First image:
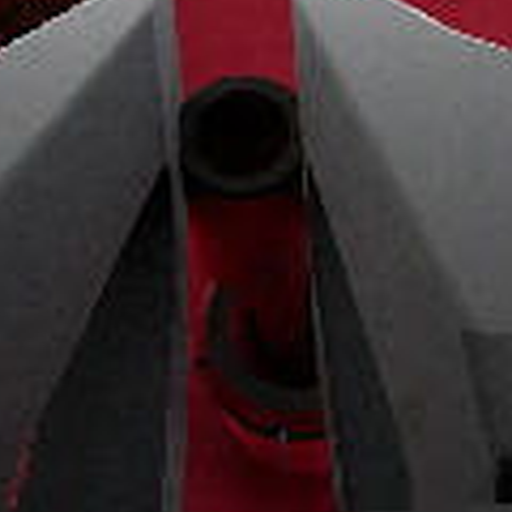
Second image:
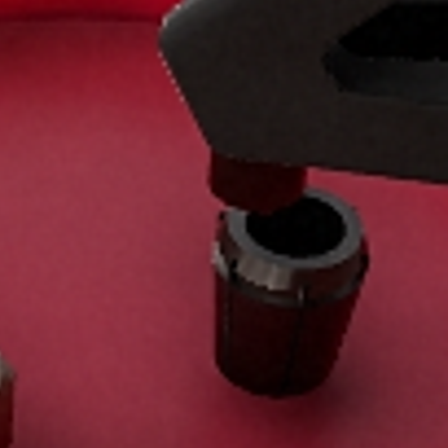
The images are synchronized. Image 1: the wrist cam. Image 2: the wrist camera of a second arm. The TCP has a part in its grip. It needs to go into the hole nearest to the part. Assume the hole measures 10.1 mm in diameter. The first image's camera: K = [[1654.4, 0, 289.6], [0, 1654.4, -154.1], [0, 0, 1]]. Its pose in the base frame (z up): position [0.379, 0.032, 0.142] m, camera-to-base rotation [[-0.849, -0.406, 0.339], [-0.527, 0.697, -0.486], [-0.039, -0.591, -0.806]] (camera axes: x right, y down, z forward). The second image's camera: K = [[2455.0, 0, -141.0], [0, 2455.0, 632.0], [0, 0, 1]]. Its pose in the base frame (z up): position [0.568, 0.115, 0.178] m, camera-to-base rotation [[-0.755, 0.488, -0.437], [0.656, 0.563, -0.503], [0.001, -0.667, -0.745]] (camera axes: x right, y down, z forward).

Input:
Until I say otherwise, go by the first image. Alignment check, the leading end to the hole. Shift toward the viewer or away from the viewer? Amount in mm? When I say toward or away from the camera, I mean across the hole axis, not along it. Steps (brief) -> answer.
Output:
The first image: leading end at [253, 235], hole at [295, 321]
The second image: leading end at [256, 184], hole at [295, 225]
Let g be the gap along the axis, d the offset away from the first image's camera, and s the offset to the right in the first image
s ≈ -2.3 mm
In the first image it looks 6.3 mm out along the axis: 0.35 g + 0.94 d + 0.02 s = 6.3
In the second image it looks 3.4 mm out along the axis: 0.79 g - 0.03 d + 0.62 s = 3.4
Solving: g = 6.3 mm, d = 4.4 mm
Final answer: 4.4 mm toward

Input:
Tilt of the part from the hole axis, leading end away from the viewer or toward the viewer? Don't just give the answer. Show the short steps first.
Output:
If it were straight, the part would be seen about 23° from end-on
It's seen about 27° from end-on
Its back end leans 27 - 23 = 4° away from the viewer, so its leading end points toward the viewer
Final answer: Toward
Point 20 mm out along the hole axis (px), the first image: [284, 210]
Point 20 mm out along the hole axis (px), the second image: [323, 58]
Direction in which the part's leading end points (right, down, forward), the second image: [0.06, 0.68, 0.73]
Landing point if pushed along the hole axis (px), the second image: [249, 235]
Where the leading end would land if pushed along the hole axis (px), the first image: [258, 268]
